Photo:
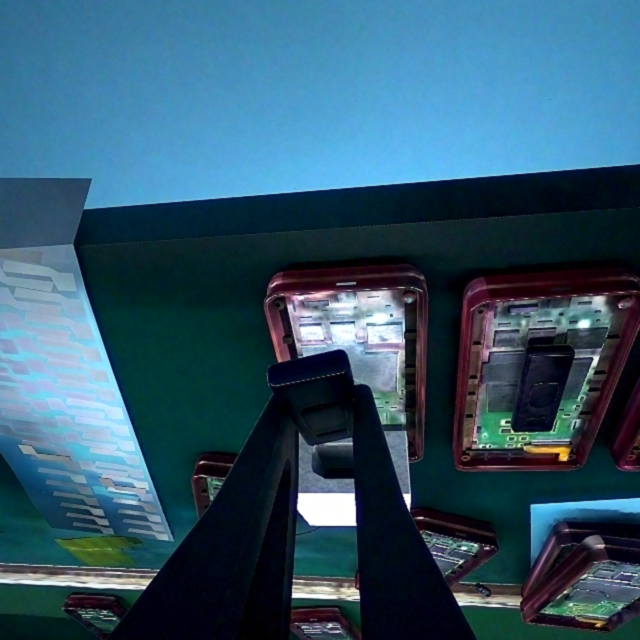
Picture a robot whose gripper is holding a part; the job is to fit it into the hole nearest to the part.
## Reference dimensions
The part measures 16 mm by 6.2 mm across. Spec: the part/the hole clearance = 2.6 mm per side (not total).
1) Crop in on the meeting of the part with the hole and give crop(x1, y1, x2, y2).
crop(230, 260, 460, 490)
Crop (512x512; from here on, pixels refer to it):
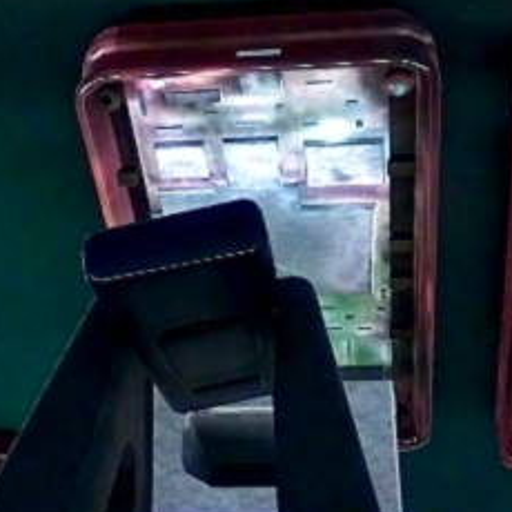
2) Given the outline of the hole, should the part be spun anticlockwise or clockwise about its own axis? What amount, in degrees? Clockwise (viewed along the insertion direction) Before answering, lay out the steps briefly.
Across its leading end, its midline runs from (168, 397) to (294, 370)
Matched to the hole, that would run from (167, 385) to (296, 383)
So it's rolled about 11° anticlockwise
Final answer: clockwise, 11°
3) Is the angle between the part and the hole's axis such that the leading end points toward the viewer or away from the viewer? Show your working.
Leading end at (231, 384)
30 mm back along its center line: (197, 301)
If it were straight, that would be at (194, 274)
The difference has a component of 26.2 px toward the viewer
At about 9.14 px/mm, that's 26.2 / 9.14 = 2.9 mm
Its rear end leans asin(2.9 / 30) = 6° that way, so its leading end points away from the viewer
Final answer: away
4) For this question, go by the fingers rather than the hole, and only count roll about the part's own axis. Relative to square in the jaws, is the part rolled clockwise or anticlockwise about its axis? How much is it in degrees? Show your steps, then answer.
Across its leading end, its midline runs from (168, 397) to (294, 370)
Square in the fingers, that would run from (167, 385) to (296, 382)
So it's rolled about 11° anticlockwise
Final answer: anticlockwise, 11°
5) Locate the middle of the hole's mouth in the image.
(255, 446)
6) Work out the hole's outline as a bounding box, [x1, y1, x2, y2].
[180, 406, 330, 487]
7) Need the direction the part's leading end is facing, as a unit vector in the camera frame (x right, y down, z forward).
[0.14, 0.48, 0.86]
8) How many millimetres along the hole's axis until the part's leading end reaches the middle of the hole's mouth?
23.5 mm
